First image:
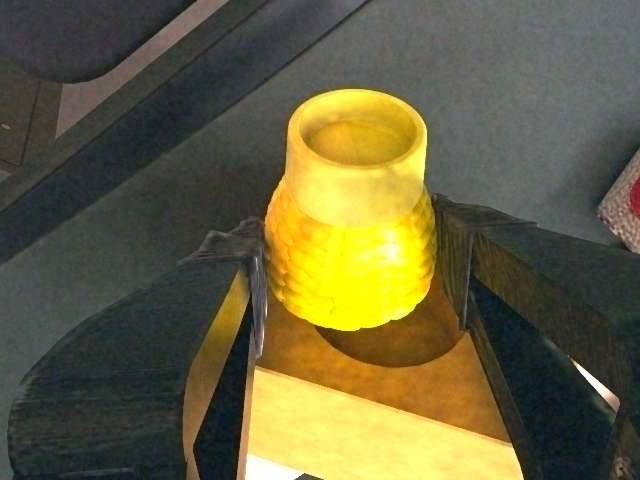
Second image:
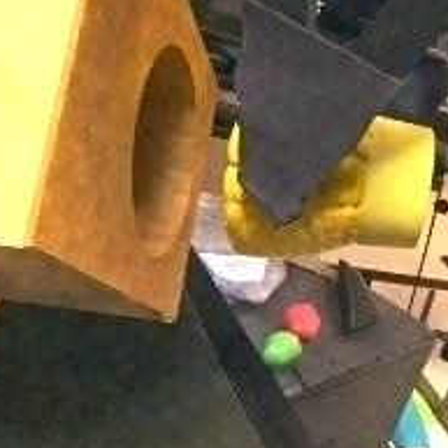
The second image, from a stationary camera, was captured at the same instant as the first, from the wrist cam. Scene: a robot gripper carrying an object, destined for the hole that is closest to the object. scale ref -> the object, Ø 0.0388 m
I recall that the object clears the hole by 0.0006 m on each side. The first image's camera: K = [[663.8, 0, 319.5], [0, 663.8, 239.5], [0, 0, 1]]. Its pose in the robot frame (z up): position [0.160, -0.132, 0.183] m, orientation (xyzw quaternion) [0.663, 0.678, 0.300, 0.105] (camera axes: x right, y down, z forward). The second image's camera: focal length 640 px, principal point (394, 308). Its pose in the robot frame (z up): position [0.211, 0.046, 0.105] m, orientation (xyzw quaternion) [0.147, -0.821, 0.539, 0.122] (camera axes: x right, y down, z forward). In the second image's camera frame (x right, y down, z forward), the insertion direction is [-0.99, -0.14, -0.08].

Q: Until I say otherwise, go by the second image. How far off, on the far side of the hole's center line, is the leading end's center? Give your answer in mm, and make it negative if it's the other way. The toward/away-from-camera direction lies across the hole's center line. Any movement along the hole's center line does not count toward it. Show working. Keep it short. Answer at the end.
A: The second image: leading end at (241, 162), hole at (169, 154)
The first image: leading end at (347, 265), hole at (387, 297)
Let g be the gap along the axis, d the offset away from the second image's camera, and s the offset downward in the second image
s ≈ -0.6 mm
In the second image it looks 14.5 mm out along the axis: 0.96 g + 0.28 d = 14.5
In the first image it looks -10.2 mm across the axis (right is positive): -0.98 d - 0.2 s = -10.2
Solving: g = 12.0 mm, d = 10.5 mm
Answer: 10.5
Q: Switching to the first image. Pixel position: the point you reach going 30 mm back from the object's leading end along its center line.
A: (354, 164)
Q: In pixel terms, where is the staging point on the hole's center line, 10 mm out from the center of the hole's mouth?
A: (392, 269)
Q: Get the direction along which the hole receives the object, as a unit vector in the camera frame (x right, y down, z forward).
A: [-0.02, 0.69, 0.72]
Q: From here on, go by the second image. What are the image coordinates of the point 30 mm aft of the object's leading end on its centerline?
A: (382, 184)
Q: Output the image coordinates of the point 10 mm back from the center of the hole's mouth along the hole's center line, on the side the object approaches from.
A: (221, 162)
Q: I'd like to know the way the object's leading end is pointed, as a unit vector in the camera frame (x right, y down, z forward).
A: [-0.99, -0.13, -0.08]
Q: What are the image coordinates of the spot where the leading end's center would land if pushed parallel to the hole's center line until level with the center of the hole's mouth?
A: (184, 153)
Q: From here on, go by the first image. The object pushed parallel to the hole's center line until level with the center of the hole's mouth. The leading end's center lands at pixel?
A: (344, 299)
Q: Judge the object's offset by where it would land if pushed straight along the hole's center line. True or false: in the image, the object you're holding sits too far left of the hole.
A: True
